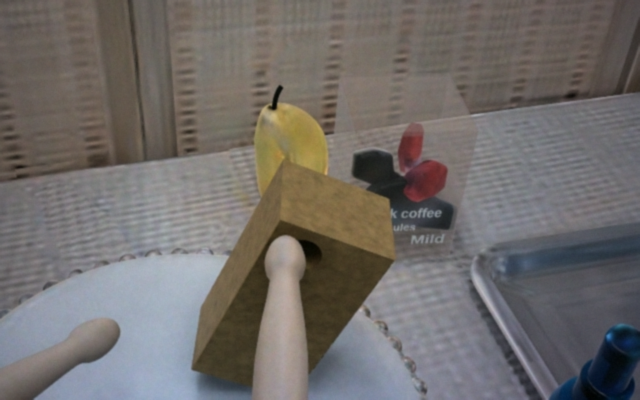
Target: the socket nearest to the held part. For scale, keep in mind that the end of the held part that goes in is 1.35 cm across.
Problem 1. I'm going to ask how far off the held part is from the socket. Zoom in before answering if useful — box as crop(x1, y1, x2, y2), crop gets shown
crop(200, 170, 370, 340)
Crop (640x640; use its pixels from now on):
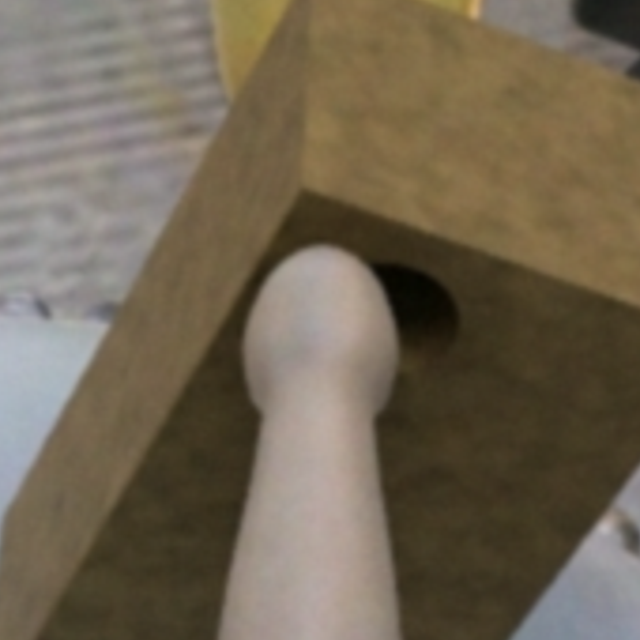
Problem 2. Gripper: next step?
Shift the held part 5.5 mm right and 7.2 mm farther from the camera. Then guide it straight in.
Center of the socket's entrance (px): (382, 320)
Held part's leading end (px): (323, 266)
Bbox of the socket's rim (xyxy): [304, 263, 459, 375]
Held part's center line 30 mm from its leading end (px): (315, 513)
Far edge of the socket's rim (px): (379, 375)
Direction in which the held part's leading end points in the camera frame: [-0.01, -0.64, 0.77]
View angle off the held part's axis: 43°
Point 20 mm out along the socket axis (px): (378, 479)
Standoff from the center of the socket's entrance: 0.7 mm
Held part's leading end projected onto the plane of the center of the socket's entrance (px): (324, 260)
